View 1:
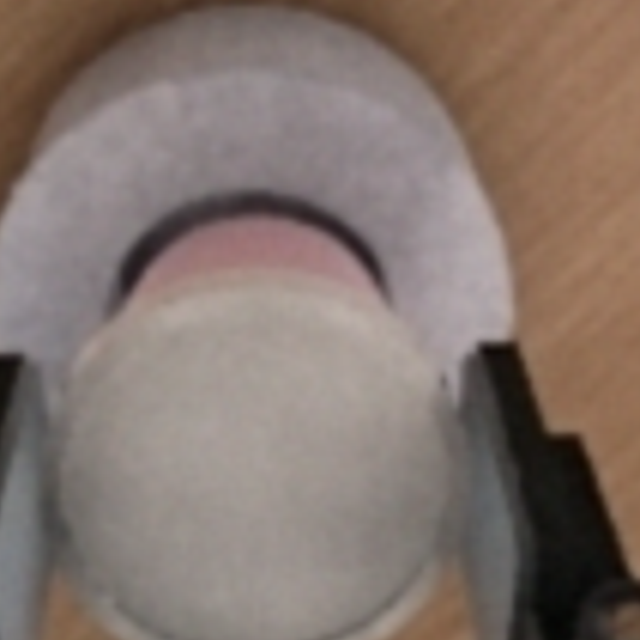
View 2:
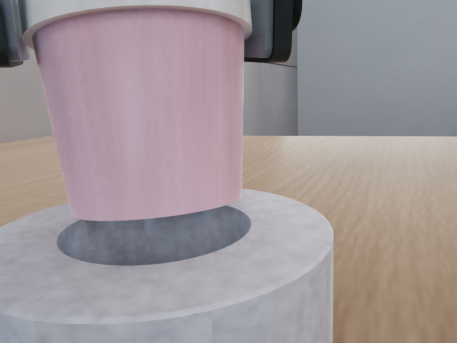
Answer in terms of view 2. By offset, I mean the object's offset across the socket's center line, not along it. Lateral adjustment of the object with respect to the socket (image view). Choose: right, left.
Left
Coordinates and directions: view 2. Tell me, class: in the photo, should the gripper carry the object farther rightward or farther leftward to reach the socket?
It should carry it farther leftward.
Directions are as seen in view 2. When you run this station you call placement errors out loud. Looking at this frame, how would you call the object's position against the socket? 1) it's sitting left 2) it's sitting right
2
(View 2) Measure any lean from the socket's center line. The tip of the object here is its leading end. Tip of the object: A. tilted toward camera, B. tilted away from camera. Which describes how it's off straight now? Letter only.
A
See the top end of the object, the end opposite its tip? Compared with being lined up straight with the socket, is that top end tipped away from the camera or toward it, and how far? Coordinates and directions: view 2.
Away from the camera, 7 degrees.
